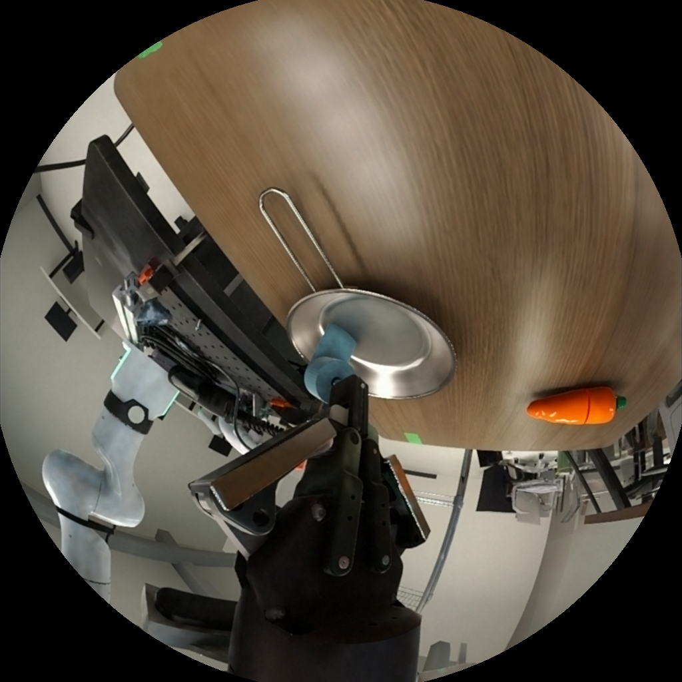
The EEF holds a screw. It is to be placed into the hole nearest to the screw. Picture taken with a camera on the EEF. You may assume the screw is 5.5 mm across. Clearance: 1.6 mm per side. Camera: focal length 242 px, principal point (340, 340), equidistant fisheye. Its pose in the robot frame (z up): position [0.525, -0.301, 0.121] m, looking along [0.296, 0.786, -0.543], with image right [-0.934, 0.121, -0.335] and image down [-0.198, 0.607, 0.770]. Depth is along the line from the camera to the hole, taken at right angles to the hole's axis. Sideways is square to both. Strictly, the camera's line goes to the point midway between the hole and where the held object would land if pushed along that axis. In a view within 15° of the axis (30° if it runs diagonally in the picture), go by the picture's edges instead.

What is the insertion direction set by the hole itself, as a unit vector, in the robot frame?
[0.69, 0.63, -0.36]

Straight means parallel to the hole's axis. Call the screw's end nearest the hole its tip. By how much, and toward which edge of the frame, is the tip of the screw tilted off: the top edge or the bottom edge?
10° toward the bottom edge

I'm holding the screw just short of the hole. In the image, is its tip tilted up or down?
Down

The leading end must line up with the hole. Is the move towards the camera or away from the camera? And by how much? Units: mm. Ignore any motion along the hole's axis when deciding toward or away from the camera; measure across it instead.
Away, 1.9 mm

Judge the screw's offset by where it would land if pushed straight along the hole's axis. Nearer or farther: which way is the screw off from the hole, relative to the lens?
Nearer

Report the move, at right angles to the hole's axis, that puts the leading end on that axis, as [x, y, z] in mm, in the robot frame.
[-1.4, 1.0, -1.0]
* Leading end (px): (336, 383)
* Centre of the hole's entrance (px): (336, 382)
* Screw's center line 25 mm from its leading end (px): (359, 385)
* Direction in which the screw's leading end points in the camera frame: [-0.56, 0.10, 0.83]
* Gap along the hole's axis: 3.9 mm
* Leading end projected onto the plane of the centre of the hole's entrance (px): (334, 382)
